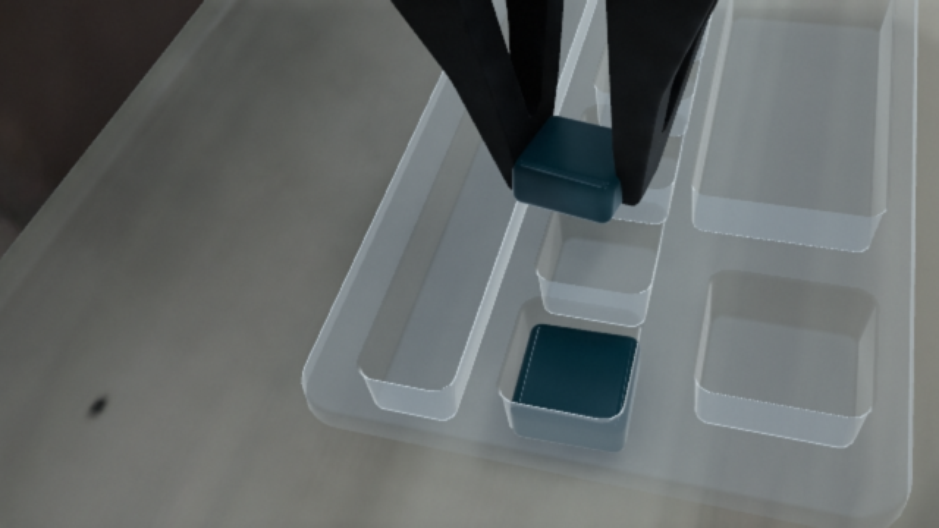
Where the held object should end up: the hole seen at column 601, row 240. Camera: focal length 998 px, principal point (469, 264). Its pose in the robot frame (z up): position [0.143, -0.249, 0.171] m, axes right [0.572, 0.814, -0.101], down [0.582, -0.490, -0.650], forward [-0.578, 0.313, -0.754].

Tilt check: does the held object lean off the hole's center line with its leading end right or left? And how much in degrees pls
Left, 4°

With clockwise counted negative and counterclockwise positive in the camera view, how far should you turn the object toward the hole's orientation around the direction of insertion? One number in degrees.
+9°

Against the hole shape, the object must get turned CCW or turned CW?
CCW

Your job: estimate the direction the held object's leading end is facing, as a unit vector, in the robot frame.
[0.09, -0.15, -0.98]

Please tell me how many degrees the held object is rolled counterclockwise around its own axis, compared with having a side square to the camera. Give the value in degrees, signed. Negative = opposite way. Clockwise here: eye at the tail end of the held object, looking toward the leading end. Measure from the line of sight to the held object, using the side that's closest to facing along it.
-19

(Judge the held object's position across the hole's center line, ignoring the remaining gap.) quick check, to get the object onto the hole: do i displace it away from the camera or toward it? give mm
toward the camera, 10.8 mm

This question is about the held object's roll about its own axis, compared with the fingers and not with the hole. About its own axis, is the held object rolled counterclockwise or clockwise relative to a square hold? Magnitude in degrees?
Clockwise, 1°

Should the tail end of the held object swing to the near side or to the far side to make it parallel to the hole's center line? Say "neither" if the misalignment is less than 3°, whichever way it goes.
Near side

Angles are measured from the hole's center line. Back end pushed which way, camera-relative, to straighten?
Toward the camera.

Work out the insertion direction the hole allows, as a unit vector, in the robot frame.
[0.00, 0.00, -1.00]

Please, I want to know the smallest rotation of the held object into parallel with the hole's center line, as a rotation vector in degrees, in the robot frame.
[9, 5, 0]

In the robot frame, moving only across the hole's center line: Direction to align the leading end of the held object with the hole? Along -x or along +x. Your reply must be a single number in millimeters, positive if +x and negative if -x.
+11.3

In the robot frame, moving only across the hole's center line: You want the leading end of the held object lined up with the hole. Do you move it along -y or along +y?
-y
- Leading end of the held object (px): (577, 188)
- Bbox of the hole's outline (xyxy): [531, 191, 669, 295]
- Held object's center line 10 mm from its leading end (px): (579, 146)
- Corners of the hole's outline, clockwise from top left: (559, 191), (669, 205), (649, 295), (531, 276)
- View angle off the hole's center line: 42°
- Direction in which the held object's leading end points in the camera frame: [0.03, 0.77, 0.64]
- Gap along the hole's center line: 3.5 mm
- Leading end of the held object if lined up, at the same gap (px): (601, 228)
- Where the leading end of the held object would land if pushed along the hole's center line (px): (577, 201)
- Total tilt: 10°
